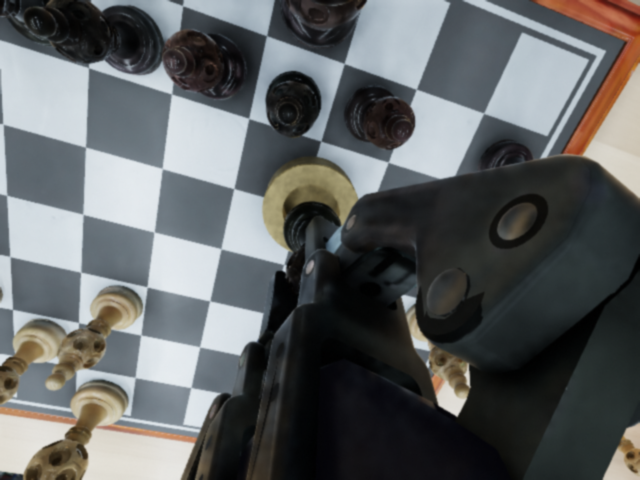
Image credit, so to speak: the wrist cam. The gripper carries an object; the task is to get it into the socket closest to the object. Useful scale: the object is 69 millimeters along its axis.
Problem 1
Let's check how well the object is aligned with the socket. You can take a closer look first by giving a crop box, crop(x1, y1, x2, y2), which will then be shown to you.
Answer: crop(230, 180, 360, 310)
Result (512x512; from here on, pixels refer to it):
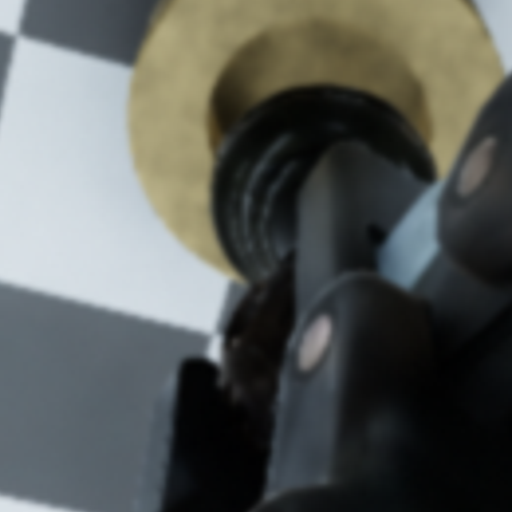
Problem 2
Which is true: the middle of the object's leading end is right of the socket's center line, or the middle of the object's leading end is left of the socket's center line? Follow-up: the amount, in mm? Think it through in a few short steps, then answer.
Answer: Leading end at (326, 188), socket at (320, 128)
Gap along the axis ≈ 15.1 mm
Pushed straight in, it lands at (323, 146)
Its miss has a component of 2.2 px right
Scale that way ≈ 7.42 px/mm
Offset = 2.2 / 7.42 = 0.3 mm
=> right, 0.3 mm
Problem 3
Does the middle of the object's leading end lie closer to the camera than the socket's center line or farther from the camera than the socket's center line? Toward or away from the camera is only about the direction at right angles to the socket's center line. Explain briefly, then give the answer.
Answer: Leading end at (326, 188), socket at (320, 128)
Gap along the axis ≈ 15.1 mm
Pushed straight in, it lands at (323, 146)
Its miss has a component of 17.8 px farther from the camera
Scale that way ≈ 6.98 px/mm
Offset = 17.8 / 6.98 = 2.6 mm
=> farther
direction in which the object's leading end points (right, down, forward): [-0.03, -0.42, 0.91]
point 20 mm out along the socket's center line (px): (323, 184)
